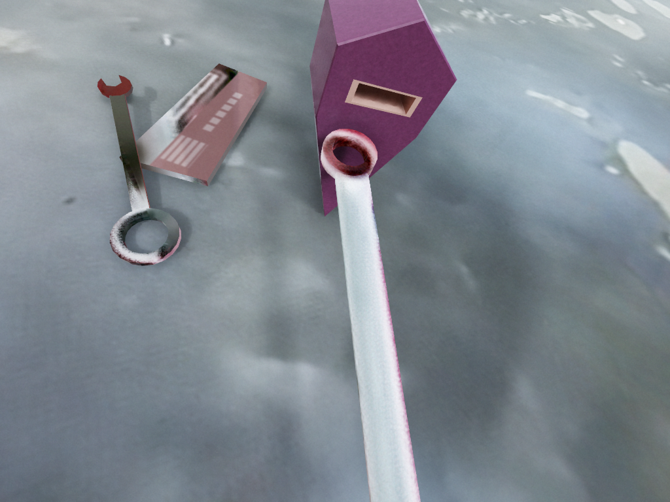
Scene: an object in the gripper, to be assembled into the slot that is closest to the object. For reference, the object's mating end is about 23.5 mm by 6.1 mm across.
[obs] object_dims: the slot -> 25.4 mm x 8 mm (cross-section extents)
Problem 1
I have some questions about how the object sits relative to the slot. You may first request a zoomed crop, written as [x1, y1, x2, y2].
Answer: [160, 0, 500, 340]
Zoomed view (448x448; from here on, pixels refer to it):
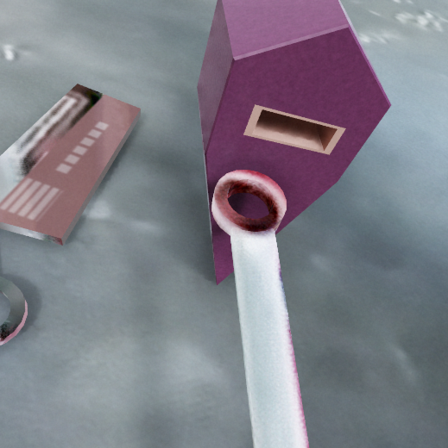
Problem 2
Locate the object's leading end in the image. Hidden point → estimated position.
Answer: [244, 176]
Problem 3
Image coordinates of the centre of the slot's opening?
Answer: [295, 131]
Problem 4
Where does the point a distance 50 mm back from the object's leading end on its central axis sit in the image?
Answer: [264, 313]
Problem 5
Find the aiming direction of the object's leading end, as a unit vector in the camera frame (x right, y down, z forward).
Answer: [-0.10, -0.93, 0.35]
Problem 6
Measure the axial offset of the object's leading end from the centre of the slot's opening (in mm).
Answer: 2.6 mm
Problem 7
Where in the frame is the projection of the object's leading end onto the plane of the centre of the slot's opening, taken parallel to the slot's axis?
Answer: [243, 170]
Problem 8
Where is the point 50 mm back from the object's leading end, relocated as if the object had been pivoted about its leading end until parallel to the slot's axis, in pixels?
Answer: [267, 305]
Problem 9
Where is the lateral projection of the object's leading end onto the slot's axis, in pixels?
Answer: [296, 137]
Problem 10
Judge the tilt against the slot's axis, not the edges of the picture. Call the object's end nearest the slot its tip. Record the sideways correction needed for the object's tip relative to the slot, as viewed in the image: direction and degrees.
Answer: Left, 2°
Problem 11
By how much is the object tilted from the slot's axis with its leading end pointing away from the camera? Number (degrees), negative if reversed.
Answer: -5
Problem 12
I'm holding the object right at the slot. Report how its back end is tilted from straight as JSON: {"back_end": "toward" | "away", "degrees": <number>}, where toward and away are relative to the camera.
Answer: {"back_end": "away", "degrees": 5}
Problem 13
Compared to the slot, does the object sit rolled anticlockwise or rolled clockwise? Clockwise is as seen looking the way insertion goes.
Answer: anticlockwise
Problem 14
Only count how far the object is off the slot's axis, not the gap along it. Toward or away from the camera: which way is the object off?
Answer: Away from the camera
